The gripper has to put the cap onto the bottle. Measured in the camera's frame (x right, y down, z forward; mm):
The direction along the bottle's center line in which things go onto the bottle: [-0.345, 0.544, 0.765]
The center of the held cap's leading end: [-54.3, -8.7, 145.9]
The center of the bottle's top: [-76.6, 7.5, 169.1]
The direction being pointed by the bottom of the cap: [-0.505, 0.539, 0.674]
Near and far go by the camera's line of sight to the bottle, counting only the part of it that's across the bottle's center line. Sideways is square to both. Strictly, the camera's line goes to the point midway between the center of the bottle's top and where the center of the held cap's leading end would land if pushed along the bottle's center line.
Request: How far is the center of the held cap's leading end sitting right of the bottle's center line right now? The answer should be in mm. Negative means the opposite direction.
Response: 11

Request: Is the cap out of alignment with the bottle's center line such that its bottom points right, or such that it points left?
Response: left

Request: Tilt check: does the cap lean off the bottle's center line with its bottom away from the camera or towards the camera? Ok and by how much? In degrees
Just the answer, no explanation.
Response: towards, 0.9 degrees

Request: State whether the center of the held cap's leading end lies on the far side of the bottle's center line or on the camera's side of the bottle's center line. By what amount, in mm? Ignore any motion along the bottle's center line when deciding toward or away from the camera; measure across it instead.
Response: camera's side, 2 mm
